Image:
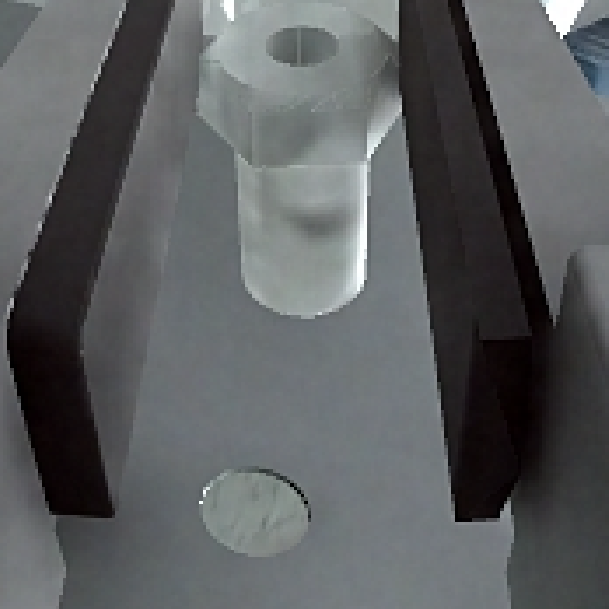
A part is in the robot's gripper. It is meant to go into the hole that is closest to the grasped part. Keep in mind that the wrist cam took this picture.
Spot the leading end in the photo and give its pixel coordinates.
(303, 277)
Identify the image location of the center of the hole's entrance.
(255, 510)
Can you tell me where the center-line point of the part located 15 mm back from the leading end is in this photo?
(302, 148)
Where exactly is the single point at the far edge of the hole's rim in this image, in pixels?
(266, 468)
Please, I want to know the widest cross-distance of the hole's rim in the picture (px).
111 px
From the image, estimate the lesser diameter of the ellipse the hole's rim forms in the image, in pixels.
87 px
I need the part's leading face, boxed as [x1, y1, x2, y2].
[243, 237, 364, 321]
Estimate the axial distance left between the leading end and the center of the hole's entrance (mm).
27.9 mm
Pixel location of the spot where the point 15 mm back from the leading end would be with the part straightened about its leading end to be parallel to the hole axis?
(335, 150)
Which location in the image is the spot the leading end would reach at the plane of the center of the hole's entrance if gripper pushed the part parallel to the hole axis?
(260, 452)
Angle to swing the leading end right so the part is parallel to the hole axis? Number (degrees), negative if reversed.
-10
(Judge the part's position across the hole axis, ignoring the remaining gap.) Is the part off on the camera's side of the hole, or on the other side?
the other side
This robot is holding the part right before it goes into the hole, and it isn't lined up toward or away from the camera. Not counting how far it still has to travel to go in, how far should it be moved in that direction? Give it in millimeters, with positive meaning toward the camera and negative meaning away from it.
+7.7 mm
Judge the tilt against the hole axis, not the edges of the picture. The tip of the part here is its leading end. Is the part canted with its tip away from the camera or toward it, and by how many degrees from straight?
Tip away from the camera, 2°
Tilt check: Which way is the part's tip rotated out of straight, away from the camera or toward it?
The tip is rotated 2° away from the camera.
